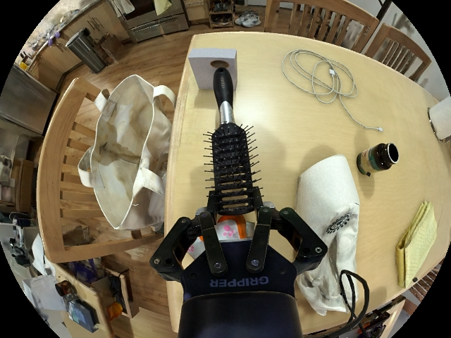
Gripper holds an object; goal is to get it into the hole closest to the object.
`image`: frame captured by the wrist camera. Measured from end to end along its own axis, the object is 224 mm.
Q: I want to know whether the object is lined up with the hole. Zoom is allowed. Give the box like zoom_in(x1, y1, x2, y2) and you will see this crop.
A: zoom_in(160, 40, 260, 140)
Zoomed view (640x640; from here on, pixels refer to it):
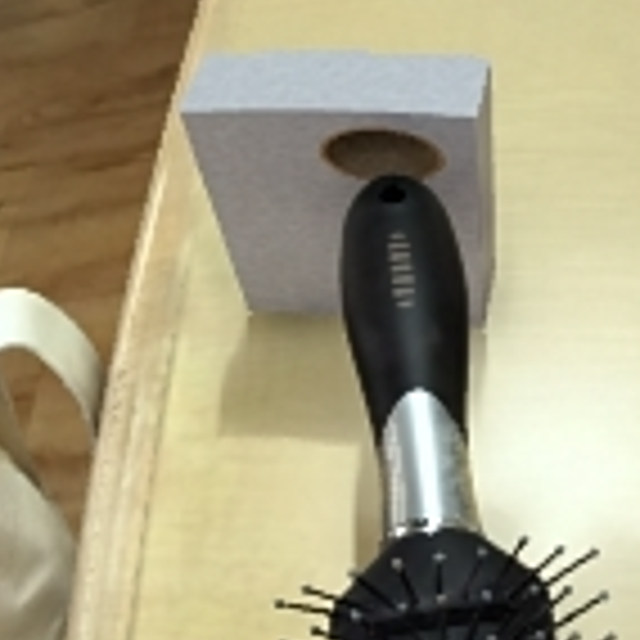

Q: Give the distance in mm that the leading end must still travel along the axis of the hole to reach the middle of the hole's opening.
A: 3.8 mm

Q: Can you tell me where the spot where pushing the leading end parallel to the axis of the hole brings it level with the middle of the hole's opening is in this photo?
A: (392,168)

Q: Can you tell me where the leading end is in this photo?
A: (390,177)

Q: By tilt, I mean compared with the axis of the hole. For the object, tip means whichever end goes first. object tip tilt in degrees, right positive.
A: -15

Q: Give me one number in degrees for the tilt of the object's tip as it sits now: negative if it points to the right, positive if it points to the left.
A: +15°

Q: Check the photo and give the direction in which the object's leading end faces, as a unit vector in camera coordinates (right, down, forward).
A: [-0.11, -0.98, 0.19]

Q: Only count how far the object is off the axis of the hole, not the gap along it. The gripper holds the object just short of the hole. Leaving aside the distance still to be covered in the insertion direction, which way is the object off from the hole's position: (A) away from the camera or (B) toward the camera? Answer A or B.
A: A

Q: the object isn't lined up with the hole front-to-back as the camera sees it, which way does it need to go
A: forward, toward the camera

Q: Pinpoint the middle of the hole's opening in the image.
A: (381,155)

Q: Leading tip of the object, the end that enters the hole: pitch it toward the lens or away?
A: Toward the lens

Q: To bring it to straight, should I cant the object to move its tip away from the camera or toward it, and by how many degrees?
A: Tip toward the camera, 5°
